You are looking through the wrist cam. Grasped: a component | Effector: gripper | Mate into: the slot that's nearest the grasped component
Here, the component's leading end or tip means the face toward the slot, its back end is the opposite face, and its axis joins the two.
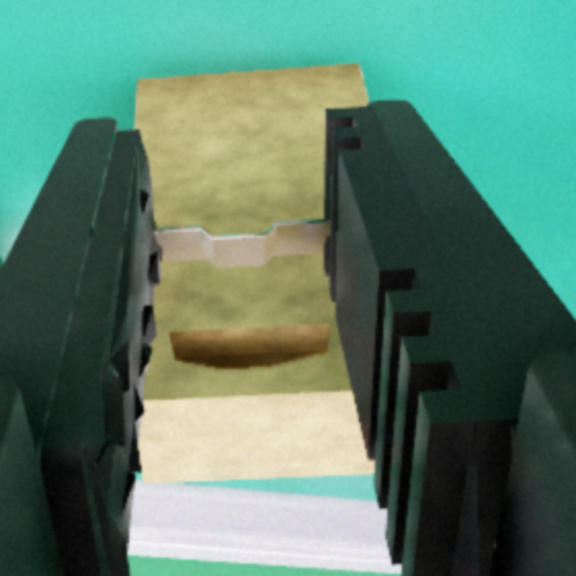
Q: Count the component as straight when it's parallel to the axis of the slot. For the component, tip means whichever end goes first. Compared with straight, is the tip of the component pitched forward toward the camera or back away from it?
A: The tip is pitched back away from the camera.
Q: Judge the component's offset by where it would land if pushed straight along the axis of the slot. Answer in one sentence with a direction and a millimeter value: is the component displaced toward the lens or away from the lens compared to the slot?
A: It is displaced 1.7 mm toward the lens.
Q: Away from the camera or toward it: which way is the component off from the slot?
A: toward
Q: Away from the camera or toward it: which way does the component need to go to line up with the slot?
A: away
